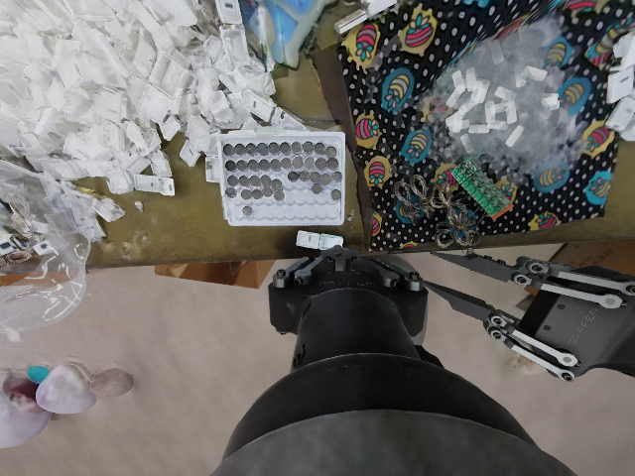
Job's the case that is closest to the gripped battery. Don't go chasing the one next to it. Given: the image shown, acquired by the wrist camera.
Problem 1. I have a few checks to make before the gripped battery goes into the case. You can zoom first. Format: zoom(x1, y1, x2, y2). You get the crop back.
zoom(290, 200, 390, 300)
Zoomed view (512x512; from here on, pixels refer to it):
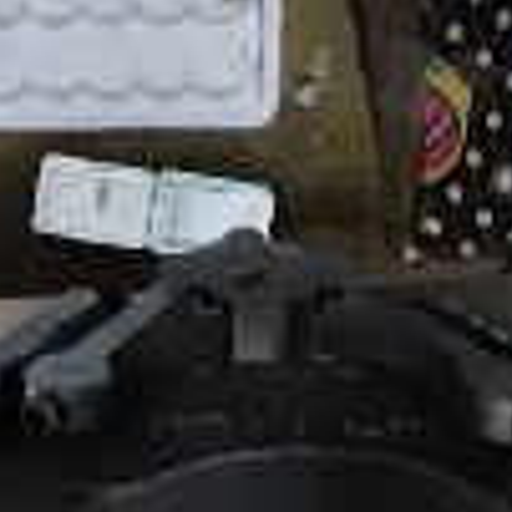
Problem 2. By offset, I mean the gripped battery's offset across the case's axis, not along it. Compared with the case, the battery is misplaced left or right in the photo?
Right
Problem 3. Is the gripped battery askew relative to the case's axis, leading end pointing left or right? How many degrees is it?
Unclear from this view: probably between 51° left and 31° right. I'd look again from closer, or from another side.
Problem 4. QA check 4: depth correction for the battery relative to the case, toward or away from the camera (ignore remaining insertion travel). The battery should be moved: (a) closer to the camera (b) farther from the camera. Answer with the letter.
a
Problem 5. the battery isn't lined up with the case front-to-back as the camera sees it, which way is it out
back, away from the camera
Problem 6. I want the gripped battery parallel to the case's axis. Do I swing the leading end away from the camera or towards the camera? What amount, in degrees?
Hard to tell from this view: somewhere between 35° towards and 47° away. A closer look or another angle would help.
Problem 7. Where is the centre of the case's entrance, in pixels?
[210, 223]
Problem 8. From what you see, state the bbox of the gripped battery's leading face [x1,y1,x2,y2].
[217, 223, 269, 269]
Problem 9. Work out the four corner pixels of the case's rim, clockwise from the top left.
[164, 183], [268, 201], [255, 262], [153, 245]
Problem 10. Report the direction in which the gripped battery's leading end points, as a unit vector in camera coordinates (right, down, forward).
[0.05, -0.39, 0.92]
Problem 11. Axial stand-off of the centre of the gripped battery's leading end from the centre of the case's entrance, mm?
Unclear at this size: probably 0 to 15 mm. A closer look would settle it.
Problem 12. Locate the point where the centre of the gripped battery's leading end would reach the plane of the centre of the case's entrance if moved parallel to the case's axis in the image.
[240, 230]
